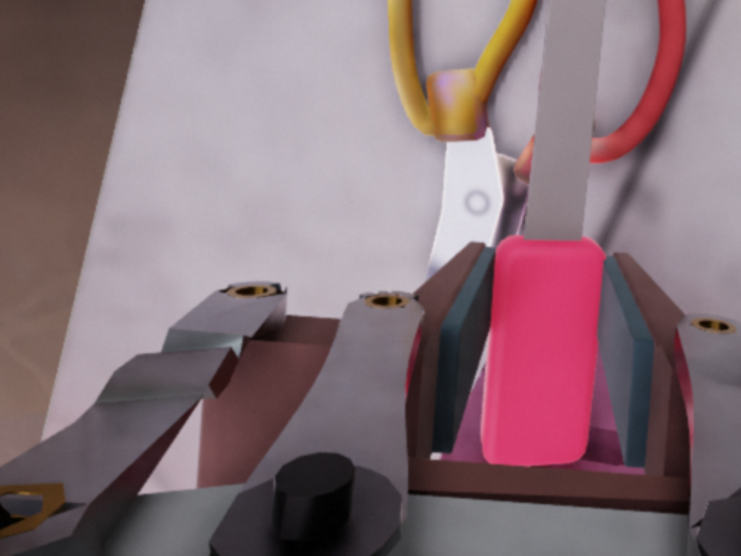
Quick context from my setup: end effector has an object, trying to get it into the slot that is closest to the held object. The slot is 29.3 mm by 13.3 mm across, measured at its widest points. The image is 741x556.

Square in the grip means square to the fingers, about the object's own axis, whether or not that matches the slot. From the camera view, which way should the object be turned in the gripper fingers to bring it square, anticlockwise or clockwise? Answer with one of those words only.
clockwise
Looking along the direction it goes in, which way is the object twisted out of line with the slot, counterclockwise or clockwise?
It's twisted 21° counterclockwise out of line.
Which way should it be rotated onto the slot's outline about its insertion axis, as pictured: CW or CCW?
CW
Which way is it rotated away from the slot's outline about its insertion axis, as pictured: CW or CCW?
CCW
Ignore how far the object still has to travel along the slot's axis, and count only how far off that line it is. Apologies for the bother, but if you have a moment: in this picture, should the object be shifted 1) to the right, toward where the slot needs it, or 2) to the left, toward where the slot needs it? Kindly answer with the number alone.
1
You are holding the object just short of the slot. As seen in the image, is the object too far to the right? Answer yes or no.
No
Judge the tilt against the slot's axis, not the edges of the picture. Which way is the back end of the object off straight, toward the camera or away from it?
Away from the camera, by 2°.
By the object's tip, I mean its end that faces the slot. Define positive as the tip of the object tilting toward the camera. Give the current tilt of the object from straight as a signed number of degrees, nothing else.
2
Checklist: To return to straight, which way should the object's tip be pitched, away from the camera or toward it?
The tip should be pitched 2° away from the camera.
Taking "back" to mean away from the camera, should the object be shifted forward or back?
back
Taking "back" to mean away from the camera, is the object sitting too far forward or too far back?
too far forward
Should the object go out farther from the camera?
Yes
